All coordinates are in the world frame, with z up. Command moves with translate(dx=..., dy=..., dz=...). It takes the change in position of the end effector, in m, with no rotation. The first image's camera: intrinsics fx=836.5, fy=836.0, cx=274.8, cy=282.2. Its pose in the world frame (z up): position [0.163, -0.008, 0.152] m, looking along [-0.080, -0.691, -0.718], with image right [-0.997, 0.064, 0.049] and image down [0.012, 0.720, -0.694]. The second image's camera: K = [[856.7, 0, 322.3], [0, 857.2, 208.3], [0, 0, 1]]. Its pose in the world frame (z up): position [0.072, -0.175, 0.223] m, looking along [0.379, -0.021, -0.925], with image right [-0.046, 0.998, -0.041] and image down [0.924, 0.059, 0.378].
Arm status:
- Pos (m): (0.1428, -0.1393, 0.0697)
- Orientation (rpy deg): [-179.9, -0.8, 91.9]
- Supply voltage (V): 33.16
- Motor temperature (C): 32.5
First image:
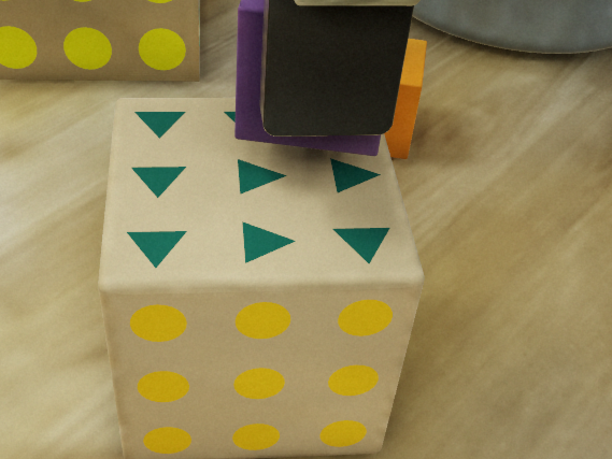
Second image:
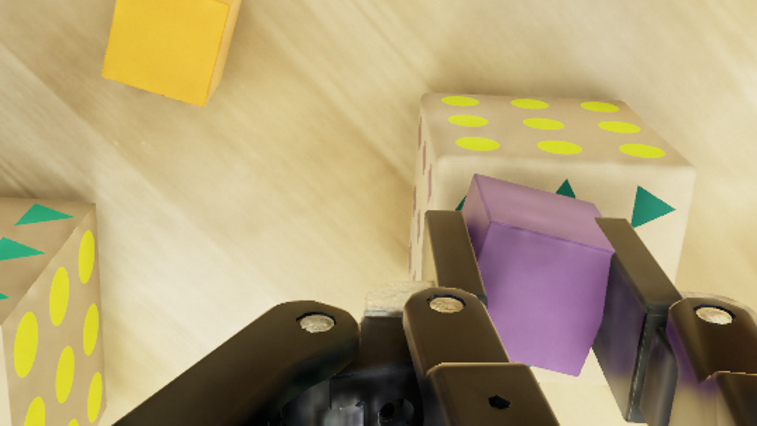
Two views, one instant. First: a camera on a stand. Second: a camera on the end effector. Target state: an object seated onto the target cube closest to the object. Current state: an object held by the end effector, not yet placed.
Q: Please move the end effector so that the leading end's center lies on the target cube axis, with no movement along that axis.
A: translate(dx=0.0111, dy=0.0108, dz=0.0000)
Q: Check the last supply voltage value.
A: 33.16 V
